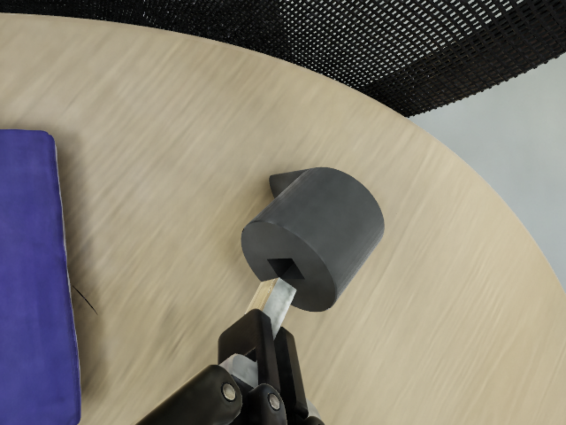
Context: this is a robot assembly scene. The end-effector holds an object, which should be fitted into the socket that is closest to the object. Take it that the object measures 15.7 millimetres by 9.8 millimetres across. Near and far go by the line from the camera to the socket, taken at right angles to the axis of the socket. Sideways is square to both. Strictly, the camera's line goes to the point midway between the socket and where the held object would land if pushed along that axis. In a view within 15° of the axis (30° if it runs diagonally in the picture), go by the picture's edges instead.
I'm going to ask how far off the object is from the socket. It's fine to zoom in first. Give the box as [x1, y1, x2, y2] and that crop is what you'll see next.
[250, 220, 350, 320]
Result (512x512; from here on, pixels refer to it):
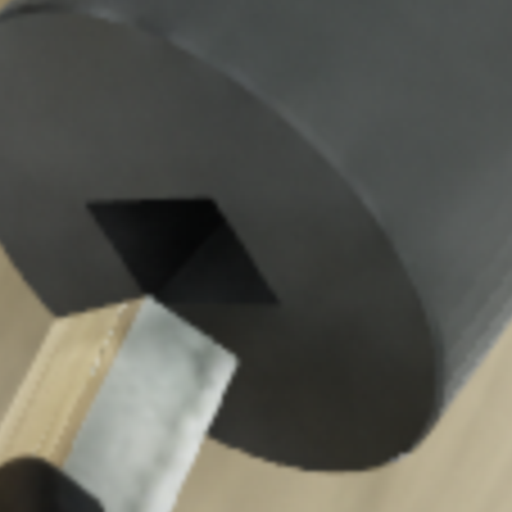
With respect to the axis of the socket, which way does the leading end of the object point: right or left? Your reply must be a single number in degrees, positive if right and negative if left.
-15
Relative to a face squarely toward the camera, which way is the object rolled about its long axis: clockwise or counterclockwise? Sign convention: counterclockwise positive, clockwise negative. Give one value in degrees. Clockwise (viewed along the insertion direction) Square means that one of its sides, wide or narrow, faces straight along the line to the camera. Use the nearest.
-24
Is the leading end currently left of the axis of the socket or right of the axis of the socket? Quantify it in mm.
right, 3 mm
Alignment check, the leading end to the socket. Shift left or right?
left
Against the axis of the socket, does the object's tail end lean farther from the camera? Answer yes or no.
yes
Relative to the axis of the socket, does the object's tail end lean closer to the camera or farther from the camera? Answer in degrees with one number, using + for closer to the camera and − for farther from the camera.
-6
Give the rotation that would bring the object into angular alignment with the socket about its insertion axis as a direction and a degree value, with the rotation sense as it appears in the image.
clockwise 12 deg
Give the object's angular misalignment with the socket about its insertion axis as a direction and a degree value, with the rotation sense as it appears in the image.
anticlockwise 12 deg
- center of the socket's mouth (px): (180, 252)
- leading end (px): (145, 335)
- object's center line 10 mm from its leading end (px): (95, 439)
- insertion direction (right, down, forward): [0.58, -0.56, 0.59]
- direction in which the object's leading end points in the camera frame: [0.40, -0.76, 0.51]
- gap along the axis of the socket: 8 mm
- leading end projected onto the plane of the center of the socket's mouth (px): (202, 271)
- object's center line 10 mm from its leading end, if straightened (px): (73, 417)
